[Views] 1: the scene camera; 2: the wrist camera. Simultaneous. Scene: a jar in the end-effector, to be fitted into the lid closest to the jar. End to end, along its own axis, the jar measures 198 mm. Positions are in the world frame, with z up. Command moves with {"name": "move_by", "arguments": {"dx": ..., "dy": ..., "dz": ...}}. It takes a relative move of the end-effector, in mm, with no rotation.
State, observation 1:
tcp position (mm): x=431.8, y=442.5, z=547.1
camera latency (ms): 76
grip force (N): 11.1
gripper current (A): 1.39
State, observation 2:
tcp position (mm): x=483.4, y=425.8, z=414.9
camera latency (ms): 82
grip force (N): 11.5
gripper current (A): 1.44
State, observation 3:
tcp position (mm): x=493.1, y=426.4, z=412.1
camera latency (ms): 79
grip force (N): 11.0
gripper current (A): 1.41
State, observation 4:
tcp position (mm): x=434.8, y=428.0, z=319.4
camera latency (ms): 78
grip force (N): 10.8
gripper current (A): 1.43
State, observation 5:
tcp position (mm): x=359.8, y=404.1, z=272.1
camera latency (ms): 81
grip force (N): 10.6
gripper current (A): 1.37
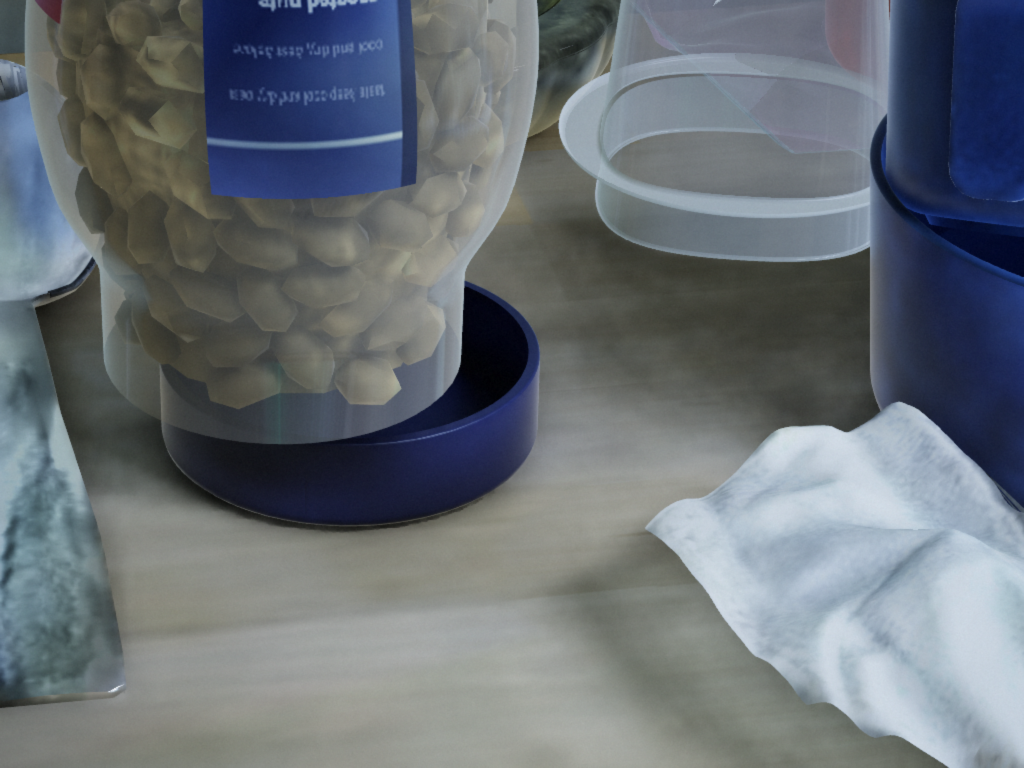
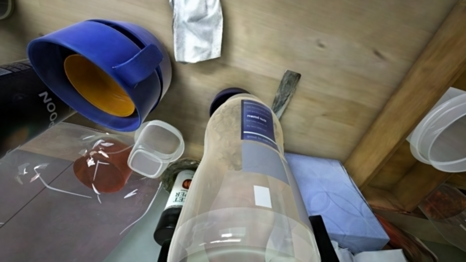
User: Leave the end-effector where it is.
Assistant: {"name": "move_by", "arguments": {"dx": 0.0, "dy": 0.0, "dz": 0.0}}
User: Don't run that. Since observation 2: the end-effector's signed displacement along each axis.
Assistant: x=-123.6, y=-21.7, z=-142.8
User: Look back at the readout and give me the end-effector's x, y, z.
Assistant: x=359.8, y=404.1, z=272.1
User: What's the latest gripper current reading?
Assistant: 1.37 A
